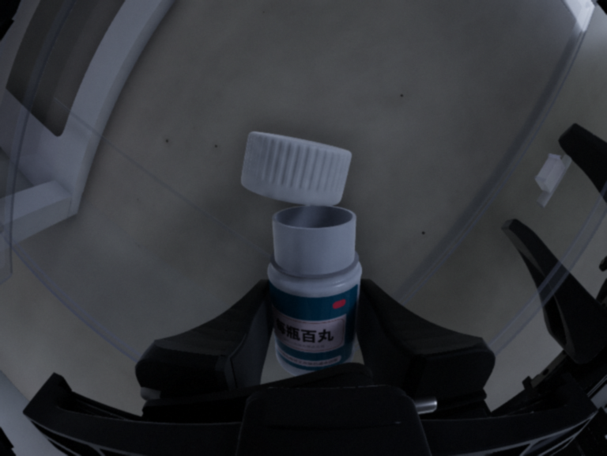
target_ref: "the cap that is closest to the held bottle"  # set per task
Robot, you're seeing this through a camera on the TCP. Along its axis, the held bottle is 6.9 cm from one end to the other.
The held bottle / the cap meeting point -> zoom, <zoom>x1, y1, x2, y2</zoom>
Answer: <zoom>180, 90, 470, 380</zoom>
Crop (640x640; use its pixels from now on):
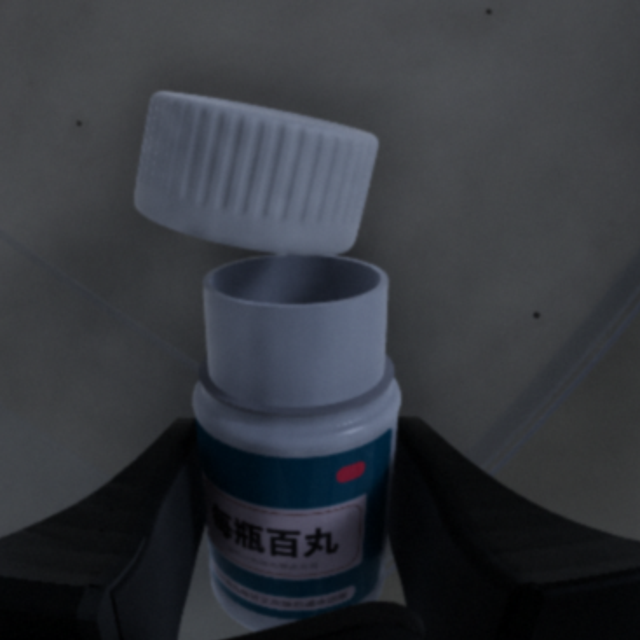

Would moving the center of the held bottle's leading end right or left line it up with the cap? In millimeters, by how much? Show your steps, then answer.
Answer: Leading end at [295, 276], cap at [244, 220]
Gap along the axis ≈ 8.0 mm
Pushed straight in, it lands at [305, 230]
Its miss has a component of 62.2 px right
Scale that way ≈ 6.18 px/mm
Offset = 62.2 / 6.18 = 10.1 mm
Answer: Left, 10.1 mm

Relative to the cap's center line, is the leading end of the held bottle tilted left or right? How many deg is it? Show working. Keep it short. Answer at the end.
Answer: Leading end at [295, 276]
50 mm back along its center line: [297, 516]
If it were straight, that would be at [241, 510]
The difference has a component of 55.9 px right
At about 4.95 px/mm, that's 55.9 / 4.95 = 11.3 mm
Its tail end leans asin(11.3 / 50) = 13° that way, so its leading end points left
Answer: Left, 13 degrees

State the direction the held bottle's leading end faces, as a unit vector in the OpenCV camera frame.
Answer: [-0.02, -0.95, -0.33]

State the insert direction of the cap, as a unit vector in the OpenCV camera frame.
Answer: [0.20, -0.92, -0.33]
